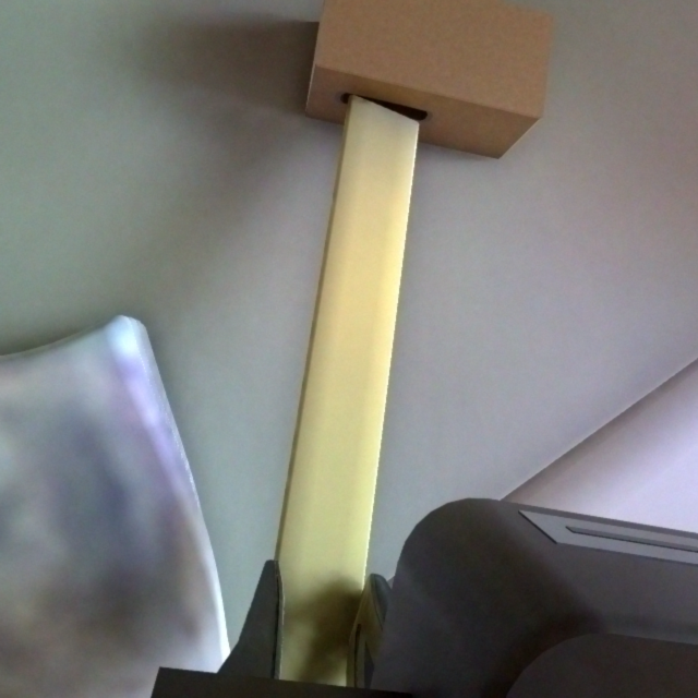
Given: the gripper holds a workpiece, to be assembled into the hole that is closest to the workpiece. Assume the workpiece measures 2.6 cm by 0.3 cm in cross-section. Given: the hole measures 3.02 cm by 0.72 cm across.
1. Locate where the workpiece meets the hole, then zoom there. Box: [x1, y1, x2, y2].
[190, 10, 520, 340]
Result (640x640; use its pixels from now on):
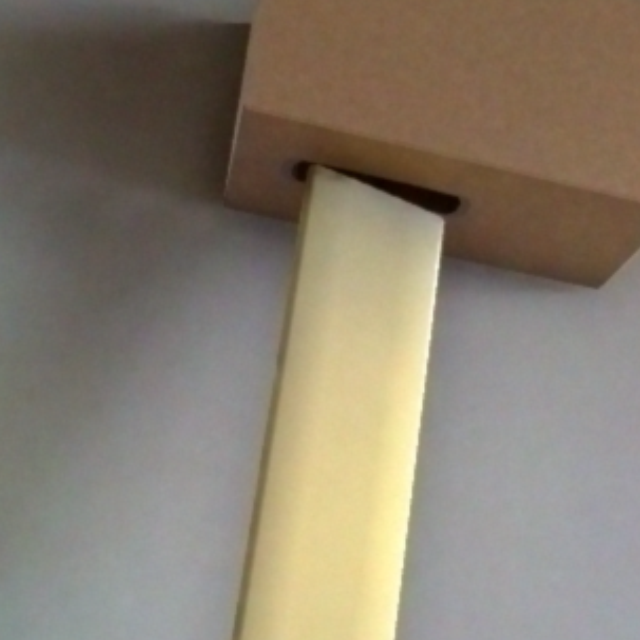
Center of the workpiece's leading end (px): (377, 196)
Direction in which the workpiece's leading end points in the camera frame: [0.13, -0.95, 0.28]
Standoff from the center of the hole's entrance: 2.3 mm
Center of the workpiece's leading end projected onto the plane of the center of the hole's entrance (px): (379, 183)

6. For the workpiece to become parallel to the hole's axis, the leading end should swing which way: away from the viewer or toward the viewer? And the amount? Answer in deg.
9° toward

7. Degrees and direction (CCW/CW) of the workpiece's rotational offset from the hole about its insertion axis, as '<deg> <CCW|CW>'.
12 CW

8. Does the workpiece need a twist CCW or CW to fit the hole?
It needs a 12° twist CCW.

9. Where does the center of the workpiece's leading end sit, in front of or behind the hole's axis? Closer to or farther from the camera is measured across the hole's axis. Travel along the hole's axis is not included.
In front
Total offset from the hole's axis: 1.7 mm
